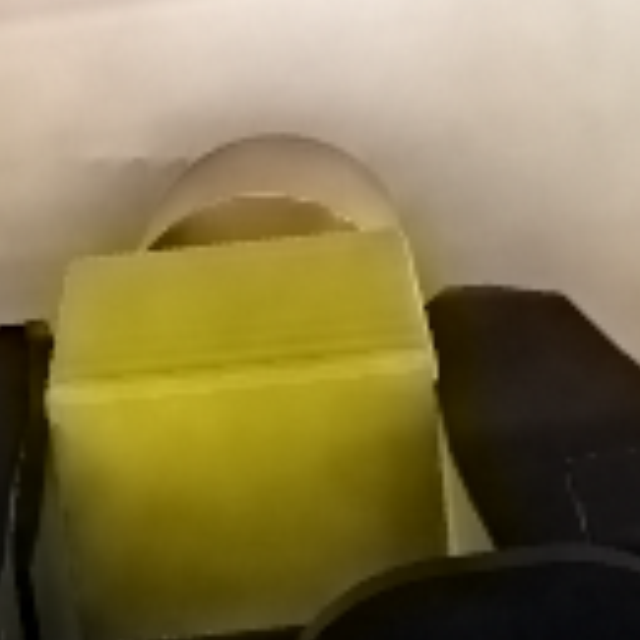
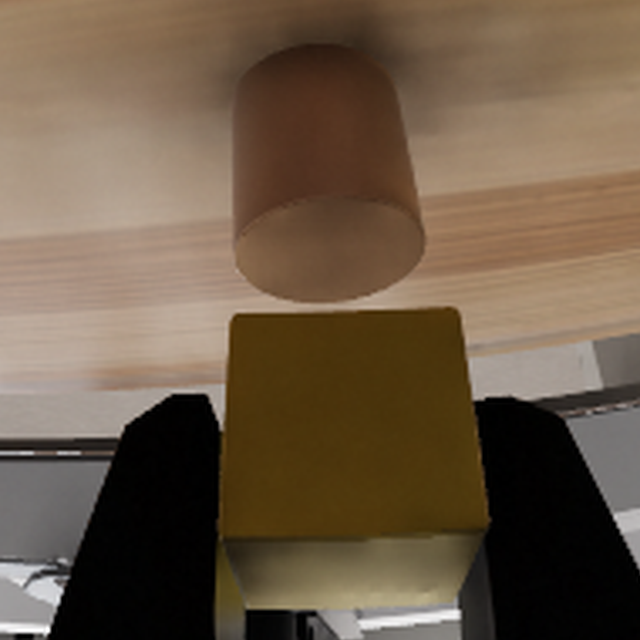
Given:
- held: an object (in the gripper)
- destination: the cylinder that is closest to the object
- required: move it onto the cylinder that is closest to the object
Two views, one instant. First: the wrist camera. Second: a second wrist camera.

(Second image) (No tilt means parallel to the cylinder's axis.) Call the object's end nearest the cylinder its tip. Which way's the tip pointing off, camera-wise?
Away from the camera.
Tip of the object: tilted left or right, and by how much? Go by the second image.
Right by 3.1°
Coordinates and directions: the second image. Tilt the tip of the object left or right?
Left
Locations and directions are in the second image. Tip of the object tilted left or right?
Right
